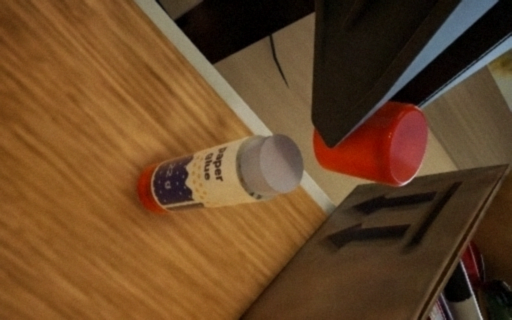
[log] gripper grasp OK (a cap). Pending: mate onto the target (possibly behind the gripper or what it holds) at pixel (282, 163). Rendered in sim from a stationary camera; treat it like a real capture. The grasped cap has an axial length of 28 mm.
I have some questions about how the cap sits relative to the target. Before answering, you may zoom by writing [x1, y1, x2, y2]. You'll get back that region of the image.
[220, 10, 430, 220]
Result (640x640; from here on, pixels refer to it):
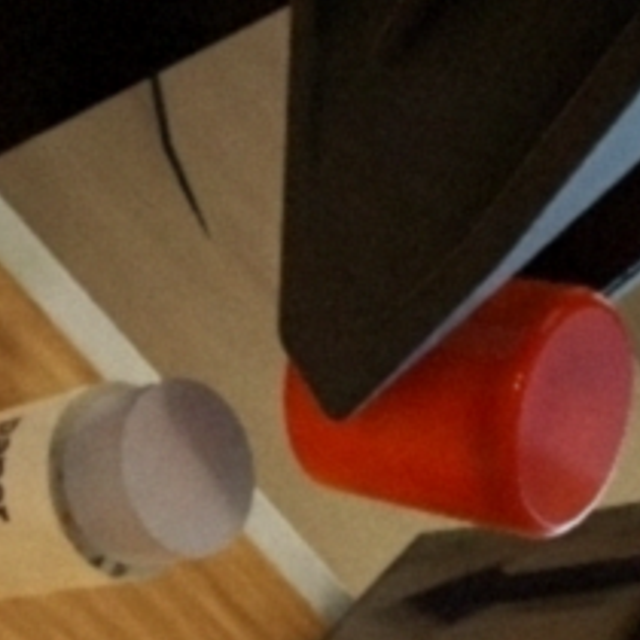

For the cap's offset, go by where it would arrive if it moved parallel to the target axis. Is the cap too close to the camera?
No.

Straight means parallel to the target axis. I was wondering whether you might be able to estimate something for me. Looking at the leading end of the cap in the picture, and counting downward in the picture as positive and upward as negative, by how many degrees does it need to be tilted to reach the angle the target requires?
+20°

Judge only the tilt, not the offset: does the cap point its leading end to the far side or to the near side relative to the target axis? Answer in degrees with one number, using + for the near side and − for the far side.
1

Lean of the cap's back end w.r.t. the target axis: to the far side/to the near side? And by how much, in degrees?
1 deg to the far side
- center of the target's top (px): (190, 467)
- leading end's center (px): (357, 376)
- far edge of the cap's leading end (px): (424, 361)
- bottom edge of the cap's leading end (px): (351, 487)
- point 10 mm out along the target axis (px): (249, 454)
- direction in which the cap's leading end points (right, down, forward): [-0.69, -0.19, 0.70]
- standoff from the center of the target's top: 18.7 mm
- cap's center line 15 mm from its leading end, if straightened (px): (463, 349)
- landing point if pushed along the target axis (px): (242, 405)
